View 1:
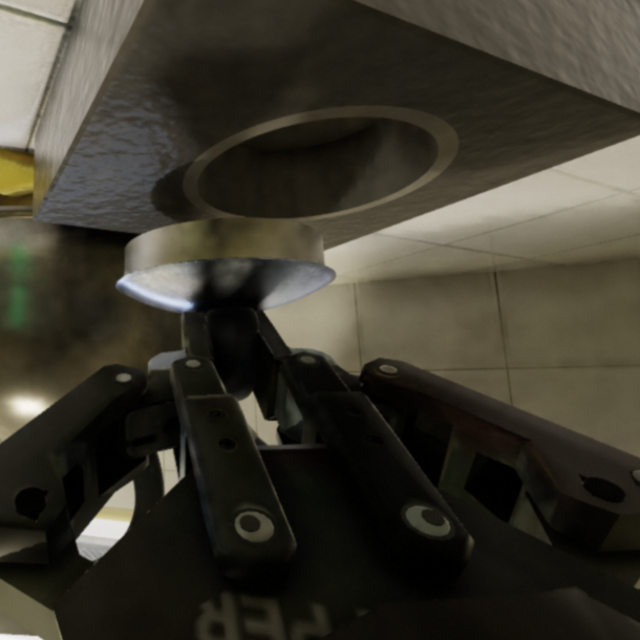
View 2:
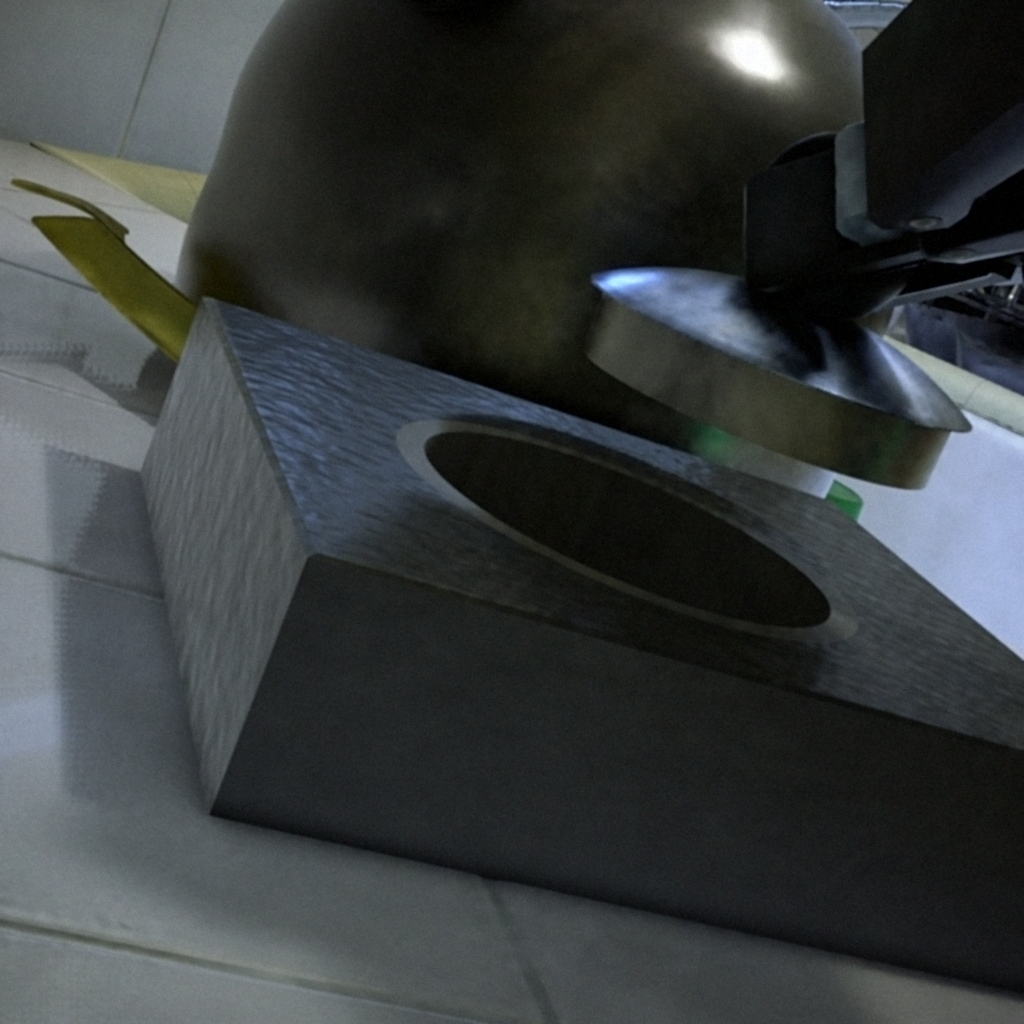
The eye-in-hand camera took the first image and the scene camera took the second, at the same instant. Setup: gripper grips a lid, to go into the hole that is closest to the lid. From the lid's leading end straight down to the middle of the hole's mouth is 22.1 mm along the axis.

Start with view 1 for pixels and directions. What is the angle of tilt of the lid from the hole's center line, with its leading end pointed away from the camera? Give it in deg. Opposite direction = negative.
-1

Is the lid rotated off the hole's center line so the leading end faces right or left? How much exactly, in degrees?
0 deg

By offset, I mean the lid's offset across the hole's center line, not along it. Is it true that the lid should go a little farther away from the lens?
No

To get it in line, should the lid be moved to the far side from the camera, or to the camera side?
To the camera side, 1 mm.

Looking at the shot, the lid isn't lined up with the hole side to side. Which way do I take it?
Right

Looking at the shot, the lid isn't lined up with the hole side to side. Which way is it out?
Left
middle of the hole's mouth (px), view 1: (308, 179)
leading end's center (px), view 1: (220, 249)
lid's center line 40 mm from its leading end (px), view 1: (223, 362)
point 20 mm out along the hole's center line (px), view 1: (311, 235)
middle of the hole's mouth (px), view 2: (628, 523)
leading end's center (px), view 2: (753, 413)
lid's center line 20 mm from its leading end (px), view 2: (795, 312)
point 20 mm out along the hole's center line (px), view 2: (673, 418)
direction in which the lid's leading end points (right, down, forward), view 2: [-0.35, 0.91, 0.23]
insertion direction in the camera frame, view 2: [-0.37, 0.90, 0.24]
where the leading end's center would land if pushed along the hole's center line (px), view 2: (706, 520)
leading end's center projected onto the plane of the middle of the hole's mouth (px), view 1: (218, 190)
